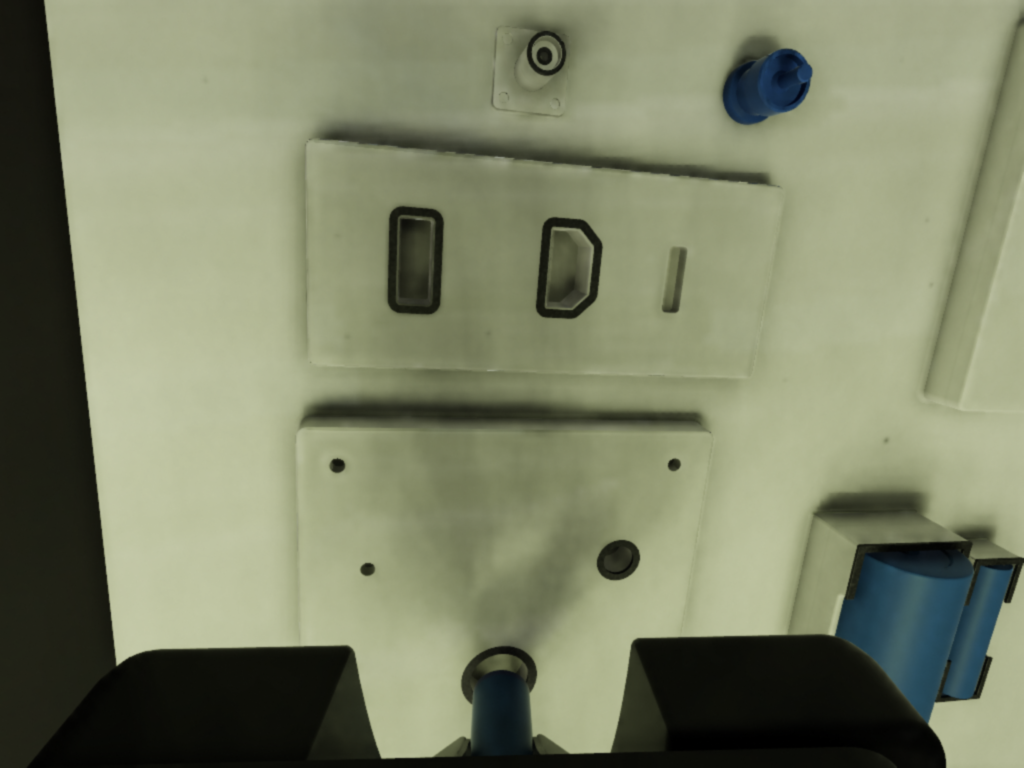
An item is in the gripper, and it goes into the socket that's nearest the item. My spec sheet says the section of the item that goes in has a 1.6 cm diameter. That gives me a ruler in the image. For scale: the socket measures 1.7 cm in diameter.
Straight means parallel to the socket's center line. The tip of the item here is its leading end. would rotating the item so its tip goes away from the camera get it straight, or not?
no
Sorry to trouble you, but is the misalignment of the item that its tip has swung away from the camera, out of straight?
Yes
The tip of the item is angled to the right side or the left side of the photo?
It is angled to the right side.
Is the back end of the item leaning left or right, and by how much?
Left, 8°
